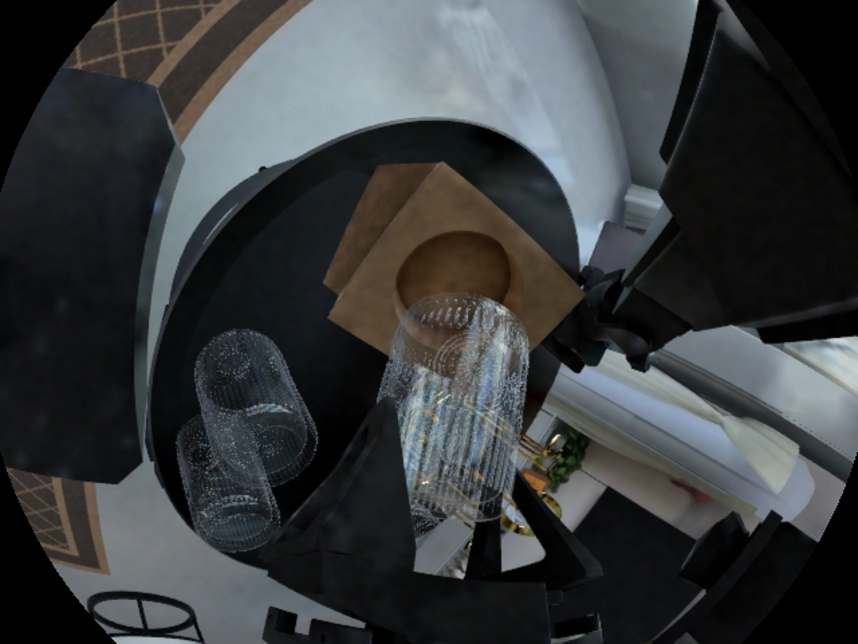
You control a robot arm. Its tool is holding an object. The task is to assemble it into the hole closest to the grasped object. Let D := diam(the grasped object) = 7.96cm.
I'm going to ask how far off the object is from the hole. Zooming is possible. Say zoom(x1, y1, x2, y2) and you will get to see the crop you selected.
zoom(270, 120, 660, 510)
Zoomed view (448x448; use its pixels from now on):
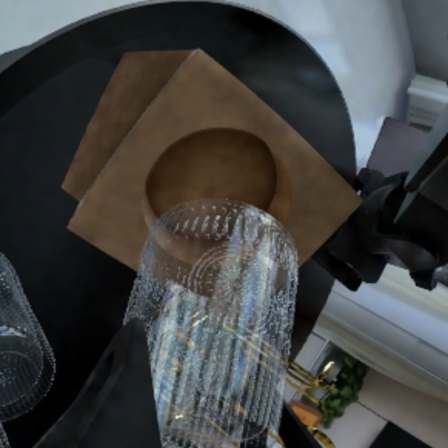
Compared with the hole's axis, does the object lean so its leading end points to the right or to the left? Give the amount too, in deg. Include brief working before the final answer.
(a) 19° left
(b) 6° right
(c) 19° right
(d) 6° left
Leading end at (221, 256)
50 mm back along its center line: (205, 341)
If it were straight, that would be at (238, 321)
The difference has a component of 38.5 px to the left
At about 2.38 px/mm, that's 38.5 / 2.38 = 16.2 mm
Its tail end leans asin(16.2 / 50) = 19° that way, so its leading end points to the right
Answer: c
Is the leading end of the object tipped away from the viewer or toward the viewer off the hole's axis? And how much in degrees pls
12° toward
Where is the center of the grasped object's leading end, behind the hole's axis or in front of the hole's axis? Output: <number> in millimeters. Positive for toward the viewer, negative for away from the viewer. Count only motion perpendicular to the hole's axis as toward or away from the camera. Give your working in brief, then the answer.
Leading end at (221, 256), hole at (219, 203)
Gap along the axis ≈ 14.5 mm
Pushed straight in, it lands at (217, 243)
Its miss has a component of 37.7 px away from the viewer
Scale that way ≈ 1.64 px/mm
Offset = 37.7 / 1.64 = 23.0 mm
Answer: -23.0
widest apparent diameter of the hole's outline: 151 px
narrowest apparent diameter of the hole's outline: 138 px
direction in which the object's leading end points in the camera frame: [0.21, -0.69, 0.70]
